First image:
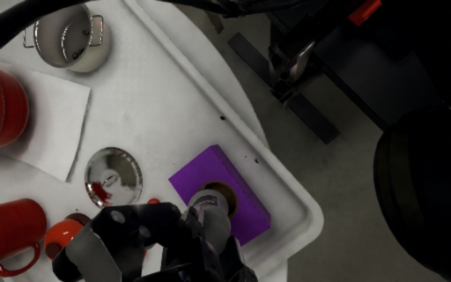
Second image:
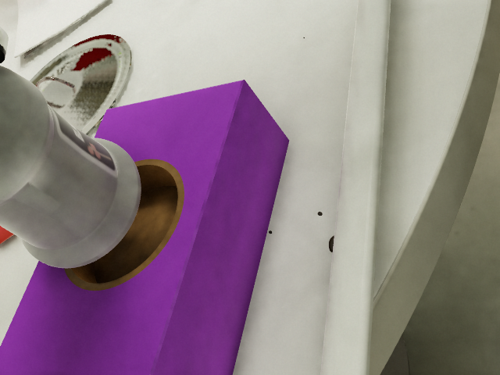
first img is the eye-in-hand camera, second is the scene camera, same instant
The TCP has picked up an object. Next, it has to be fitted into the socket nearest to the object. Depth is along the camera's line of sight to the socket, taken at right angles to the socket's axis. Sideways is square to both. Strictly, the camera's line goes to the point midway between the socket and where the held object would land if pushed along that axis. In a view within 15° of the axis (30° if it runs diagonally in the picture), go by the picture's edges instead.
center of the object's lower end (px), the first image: (208, 208)
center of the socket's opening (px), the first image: (216, 201)
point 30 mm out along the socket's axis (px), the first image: (208, 211)
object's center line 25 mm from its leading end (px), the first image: (208, 218)
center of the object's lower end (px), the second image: (81, 202)
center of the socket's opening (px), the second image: (121, 220)
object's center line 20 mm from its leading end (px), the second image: (43, 179)
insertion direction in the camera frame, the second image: [0.48, 0.54, 0.69]
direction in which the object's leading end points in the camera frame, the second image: [0.30, 0.38, 0.88]
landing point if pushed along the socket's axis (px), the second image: (104, 221)
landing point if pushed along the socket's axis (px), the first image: (211, 205)
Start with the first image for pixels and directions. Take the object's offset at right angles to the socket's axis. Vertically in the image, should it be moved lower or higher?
Higher
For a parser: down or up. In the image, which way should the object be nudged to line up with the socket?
up
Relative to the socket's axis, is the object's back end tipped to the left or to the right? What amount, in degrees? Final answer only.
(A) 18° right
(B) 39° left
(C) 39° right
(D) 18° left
A
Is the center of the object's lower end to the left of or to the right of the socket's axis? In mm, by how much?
6.5 mm left
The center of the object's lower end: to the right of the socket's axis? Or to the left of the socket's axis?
left
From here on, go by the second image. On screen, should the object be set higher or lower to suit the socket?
higher
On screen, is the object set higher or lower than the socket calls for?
lower
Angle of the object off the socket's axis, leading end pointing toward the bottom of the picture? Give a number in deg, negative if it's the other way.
-3
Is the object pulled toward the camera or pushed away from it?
pushed
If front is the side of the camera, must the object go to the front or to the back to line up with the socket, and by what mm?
To the front, 7.2 mm.
